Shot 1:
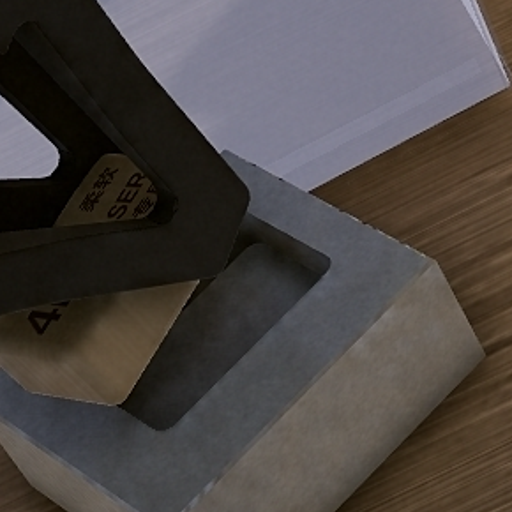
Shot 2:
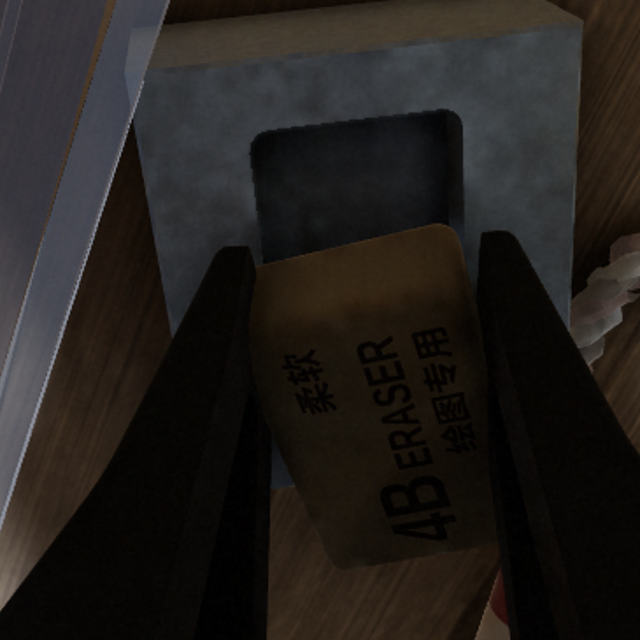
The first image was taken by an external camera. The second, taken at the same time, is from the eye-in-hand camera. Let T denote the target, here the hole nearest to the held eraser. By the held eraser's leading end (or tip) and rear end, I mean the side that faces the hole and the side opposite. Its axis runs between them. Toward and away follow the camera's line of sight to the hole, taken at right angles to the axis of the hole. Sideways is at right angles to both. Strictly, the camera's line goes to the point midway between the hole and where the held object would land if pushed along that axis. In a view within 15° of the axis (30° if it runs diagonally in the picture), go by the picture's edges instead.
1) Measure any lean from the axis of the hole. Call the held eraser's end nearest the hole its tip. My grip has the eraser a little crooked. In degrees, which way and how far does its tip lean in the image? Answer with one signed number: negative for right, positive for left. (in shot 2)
-12°

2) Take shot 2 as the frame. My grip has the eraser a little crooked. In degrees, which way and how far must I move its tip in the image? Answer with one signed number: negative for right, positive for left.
12°

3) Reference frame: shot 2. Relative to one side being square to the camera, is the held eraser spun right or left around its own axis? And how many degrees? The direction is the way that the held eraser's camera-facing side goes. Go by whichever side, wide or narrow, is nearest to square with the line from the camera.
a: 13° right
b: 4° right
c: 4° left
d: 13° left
d

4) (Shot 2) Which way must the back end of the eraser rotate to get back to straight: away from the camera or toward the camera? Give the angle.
Toward the camera, 5°

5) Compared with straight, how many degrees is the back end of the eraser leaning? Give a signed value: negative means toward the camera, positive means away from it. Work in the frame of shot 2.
+5°

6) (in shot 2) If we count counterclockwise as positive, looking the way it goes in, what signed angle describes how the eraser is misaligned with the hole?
13°

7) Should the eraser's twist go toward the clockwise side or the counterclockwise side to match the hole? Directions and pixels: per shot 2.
clockwise

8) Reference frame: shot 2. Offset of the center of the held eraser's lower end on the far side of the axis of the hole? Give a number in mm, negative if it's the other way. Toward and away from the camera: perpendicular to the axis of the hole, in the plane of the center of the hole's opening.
8

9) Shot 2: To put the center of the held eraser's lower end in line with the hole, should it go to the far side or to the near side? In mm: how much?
Near side, 8 mm
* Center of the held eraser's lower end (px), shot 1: x=136, y=303
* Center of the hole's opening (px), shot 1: x=201, y=317
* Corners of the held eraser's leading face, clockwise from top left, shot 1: x=149, y=202, x=248, y=209, x=123, y=411, x=26, y=395
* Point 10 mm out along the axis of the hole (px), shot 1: x=176, y=277
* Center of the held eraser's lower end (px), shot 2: x=387, y=370
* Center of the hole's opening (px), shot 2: x=366, y=271
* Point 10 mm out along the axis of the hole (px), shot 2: x=380, y=306
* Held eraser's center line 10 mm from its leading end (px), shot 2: x=389, y=427
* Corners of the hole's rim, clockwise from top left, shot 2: x=247, y=132, x=462, y=106, x=466, y=387, x=281, y=415
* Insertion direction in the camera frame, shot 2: [-0.15, -0.47, 0.87]
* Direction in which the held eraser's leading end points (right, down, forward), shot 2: [0.02, -0.59, 0.80]
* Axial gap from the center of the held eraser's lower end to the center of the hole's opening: 12 mm
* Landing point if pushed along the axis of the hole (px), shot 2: x=370, y=324
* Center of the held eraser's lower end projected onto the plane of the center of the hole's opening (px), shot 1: x=167, y=351
